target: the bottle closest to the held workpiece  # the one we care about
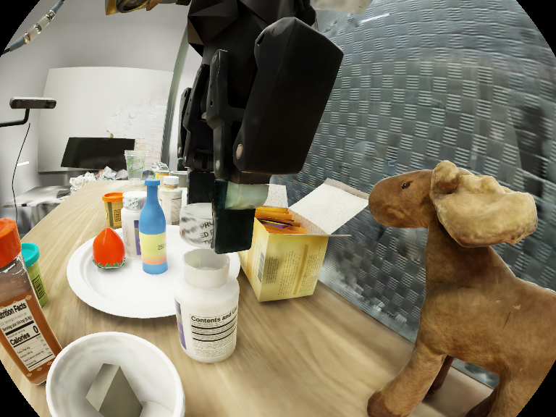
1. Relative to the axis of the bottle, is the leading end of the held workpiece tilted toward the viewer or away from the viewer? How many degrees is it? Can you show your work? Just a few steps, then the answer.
If it were straight, the held workpiece would be seen about 67° from end-on
It's seen about 68° from end-on
Its top leans 68 - 67 = 1° away from the viewer, so its leading end points toward the viewer
Answer: toward, 1°

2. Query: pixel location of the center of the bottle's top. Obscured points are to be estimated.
(206, 258)

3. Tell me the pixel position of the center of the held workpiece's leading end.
(210, 236)

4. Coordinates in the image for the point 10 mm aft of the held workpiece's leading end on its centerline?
(211, 221)

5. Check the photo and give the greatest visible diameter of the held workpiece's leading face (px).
61 px

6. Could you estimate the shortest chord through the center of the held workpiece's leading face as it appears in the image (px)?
24 px

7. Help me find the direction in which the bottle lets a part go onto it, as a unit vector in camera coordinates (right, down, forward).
[-0.14, 0.96, 0.23]

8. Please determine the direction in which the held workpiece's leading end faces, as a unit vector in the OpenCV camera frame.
[-0.14, 0.97, 0.22]

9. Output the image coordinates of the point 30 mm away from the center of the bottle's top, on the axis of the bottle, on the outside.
(207, 212)

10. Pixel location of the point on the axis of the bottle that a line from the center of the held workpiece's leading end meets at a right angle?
(206, 236)

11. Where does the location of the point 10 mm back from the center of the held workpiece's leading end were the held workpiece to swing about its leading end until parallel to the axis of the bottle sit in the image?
(210, 221)

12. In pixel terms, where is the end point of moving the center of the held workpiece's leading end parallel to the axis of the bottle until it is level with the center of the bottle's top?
(209, 258)
